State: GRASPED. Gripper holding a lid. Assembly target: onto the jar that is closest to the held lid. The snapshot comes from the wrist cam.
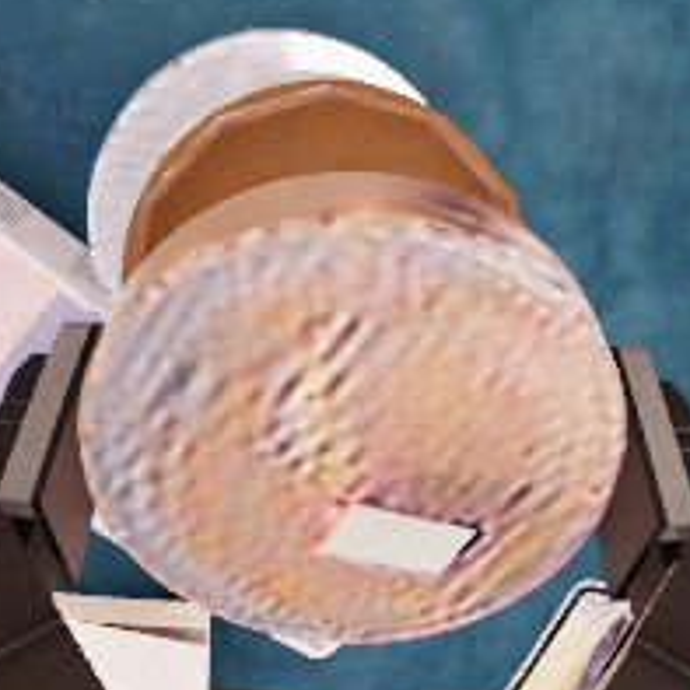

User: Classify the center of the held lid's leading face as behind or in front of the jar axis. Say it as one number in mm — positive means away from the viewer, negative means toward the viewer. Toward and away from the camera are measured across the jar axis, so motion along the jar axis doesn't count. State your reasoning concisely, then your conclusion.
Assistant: Leading end at (351, 416), jar at (333, 303)
Gap along the axis ≈ 20.7 mm
Pushed straight on, it lands at (335, 367)
Its miss has a component of 60.5 px away from the viewer
Scale that way ≈ 5.08 px/mm
Offset = 60.5 / 5.08 = 11.9 mm
Answer: +11.9

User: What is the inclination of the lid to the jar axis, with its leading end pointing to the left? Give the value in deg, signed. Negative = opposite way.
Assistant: -11

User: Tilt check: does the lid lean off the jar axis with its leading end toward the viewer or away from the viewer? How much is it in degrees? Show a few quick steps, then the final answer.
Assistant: If it were straight, the lid would be seen about 28° from end-on
It's seen about 37° from end-on
Its tail end leans 37 - 28 = 9° away from the viewer, so its leading end points toward the viewer
Answer: toward, 9 degrees
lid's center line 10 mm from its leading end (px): (352, 456)
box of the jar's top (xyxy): [122, 89, 534, 485]
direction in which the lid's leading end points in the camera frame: [0.01, -0.56, 0.83]
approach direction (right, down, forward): [-0.13, -0.38, 0.91]
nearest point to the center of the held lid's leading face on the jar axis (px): (350, 344)
